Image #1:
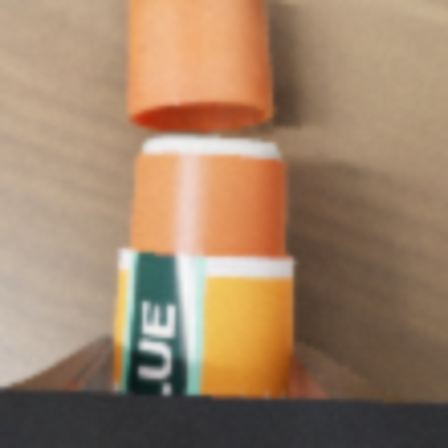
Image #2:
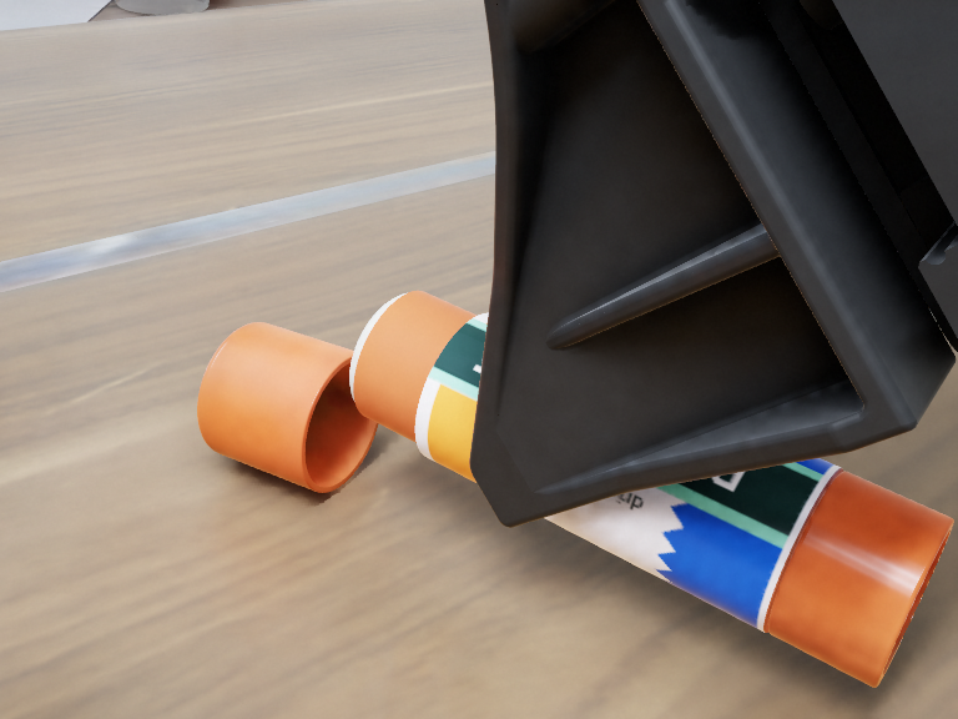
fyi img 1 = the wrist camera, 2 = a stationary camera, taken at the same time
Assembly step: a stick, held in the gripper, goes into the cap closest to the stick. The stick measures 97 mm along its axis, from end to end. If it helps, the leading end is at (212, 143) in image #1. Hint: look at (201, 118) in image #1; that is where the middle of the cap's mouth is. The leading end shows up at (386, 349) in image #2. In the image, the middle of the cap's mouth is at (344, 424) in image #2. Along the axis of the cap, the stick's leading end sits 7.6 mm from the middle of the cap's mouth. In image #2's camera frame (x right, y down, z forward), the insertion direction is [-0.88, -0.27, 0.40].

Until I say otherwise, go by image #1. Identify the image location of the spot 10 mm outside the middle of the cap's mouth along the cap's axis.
(203, 174)

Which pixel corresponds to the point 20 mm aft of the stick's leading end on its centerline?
(206, 276)

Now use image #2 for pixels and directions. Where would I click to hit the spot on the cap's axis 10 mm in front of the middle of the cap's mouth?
(389, 440)

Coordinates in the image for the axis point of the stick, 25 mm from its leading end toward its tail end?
(501, 405)

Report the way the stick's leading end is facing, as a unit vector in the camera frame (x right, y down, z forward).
[-0.82, -0.38, 0.42]

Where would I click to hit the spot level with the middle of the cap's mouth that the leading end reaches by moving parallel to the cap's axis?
(351, 338)

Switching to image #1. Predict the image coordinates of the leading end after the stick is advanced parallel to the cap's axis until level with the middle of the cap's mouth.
(210, 97)

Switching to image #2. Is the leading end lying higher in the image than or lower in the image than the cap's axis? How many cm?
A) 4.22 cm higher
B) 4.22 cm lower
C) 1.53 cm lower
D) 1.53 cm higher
D

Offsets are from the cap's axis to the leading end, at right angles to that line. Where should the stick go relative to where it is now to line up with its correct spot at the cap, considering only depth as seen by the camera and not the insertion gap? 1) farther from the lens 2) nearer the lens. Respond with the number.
1

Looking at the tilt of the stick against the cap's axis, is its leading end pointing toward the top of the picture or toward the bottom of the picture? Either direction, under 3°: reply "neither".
Up

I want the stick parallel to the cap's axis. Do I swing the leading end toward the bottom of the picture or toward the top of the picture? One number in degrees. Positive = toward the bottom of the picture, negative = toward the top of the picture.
7

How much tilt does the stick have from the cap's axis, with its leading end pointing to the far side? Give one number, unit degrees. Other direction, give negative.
1

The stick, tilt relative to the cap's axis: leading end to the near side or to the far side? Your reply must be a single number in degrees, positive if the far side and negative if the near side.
1

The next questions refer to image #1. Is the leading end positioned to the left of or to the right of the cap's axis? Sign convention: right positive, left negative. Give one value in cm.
0.18

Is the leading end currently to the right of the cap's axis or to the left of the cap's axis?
Right
